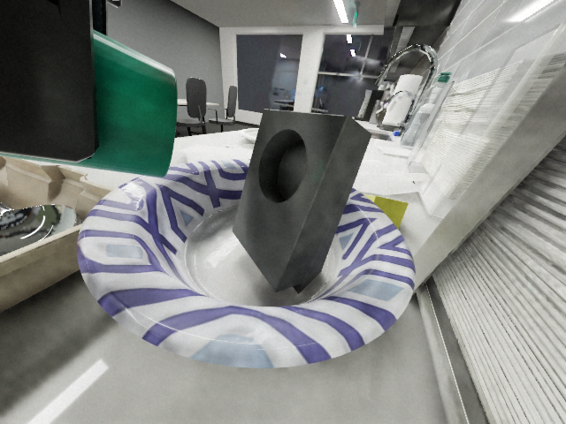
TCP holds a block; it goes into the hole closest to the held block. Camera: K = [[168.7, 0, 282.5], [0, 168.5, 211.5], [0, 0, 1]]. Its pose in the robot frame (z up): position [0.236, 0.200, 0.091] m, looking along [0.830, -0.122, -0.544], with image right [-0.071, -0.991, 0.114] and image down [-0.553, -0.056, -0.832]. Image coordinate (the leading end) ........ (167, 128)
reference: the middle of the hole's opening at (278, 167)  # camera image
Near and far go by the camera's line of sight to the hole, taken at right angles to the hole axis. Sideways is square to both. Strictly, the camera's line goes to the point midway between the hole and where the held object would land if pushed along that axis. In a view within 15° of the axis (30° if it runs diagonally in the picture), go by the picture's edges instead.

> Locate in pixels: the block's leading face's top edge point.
(172, 71)
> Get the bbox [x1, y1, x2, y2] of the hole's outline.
[258, 129, 306, 202]
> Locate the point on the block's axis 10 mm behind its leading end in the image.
(121, 114)
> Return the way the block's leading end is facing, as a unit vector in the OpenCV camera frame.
[0.74, 0.03, 0.68]
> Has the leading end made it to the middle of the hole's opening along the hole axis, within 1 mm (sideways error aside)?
No
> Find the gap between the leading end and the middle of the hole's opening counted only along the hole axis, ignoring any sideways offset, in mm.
41.9 mm
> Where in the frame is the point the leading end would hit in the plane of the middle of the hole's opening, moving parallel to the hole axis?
(275, 160)
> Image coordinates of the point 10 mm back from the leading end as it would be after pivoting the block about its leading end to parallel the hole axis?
(121, 114)
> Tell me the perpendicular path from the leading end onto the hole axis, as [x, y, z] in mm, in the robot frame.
[-3.8, -1.5, -1.9]
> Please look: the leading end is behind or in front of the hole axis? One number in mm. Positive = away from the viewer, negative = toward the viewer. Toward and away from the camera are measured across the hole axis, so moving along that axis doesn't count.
3.7
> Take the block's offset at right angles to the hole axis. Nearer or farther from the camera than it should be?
farther
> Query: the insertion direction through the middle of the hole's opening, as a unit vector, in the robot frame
[0.48, -0.82, -0.30]
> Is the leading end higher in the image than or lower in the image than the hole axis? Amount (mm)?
Higher, 2.5 mm
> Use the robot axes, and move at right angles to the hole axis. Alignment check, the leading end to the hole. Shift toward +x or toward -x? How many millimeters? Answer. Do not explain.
-x, 3.8 mm
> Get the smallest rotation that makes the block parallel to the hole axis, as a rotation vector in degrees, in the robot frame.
[-1, 0, -1]
